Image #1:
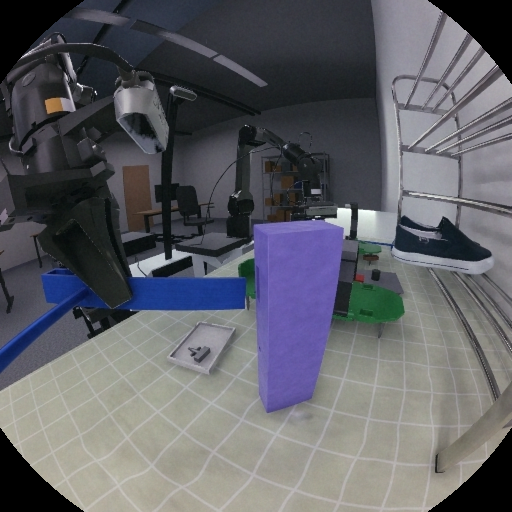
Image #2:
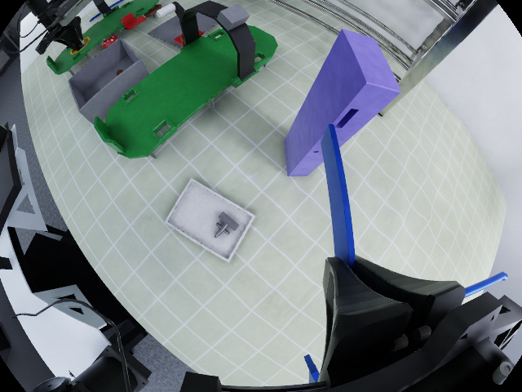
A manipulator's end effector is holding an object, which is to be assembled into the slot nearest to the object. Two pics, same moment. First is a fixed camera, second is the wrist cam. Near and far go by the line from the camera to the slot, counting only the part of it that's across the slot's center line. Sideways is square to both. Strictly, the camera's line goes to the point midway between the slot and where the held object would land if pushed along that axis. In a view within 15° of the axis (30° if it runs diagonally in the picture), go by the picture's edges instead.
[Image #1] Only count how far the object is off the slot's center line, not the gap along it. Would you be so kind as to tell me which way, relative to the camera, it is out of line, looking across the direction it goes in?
Away from the camera
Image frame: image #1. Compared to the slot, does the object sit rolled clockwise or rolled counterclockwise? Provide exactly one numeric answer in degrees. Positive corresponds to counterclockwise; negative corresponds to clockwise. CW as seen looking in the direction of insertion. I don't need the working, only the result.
7.9
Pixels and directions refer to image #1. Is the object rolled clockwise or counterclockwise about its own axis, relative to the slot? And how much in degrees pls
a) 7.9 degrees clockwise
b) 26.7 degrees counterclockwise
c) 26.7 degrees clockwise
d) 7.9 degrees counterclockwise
d
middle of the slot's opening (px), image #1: [258, 284]
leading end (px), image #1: [245, 293]
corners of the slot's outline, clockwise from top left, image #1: [256, 264], [259, 268], [259, 303], [257, 298]
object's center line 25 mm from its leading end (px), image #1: [211, 294]
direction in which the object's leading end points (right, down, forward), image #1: [0.97, 0.01, 0.26]
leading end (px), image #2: [326, 134]
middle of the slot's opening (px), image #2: [346, 119]
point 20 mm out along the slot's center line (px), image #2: [352, 145]
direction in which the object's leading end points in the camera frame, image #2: [-0.03, -0.95, 0.31]
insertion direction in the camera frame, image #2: [-0.06, -0.98, 0.19]
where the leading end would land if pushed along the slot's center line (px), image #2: [325, 125]
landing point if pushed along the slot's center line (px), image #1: [253, 291]
